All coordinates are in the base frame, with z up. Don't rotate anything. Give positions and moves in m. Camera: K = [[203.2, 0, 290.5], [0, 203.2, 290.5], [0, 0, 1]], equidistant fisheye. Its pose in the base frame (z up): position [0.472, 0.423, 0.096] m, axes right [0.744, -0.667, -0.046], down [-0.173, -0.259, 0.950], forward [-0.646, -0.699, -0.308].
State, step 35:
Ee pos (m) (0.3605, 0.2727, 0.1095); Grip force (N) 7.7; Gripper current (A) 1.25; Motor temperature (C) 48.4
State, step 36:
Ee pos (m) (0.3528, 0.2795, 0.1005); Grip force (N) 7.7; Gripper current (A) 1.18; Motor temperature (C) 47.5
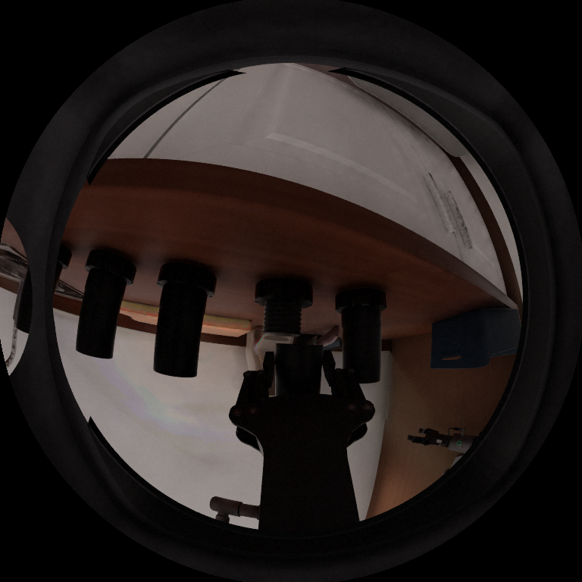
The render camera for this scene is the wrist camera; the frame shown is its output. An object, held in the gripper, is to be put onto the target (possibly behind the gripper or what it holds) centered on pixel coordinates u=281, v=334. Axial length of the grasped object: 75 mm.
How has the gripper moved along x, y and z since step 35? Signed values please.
(-0.0077, 0.0068, -0.0090)
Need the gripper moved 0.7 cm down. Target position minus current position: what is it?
(0.0000, 0.0000, -0.0070)
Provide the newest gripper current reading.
1.18 A
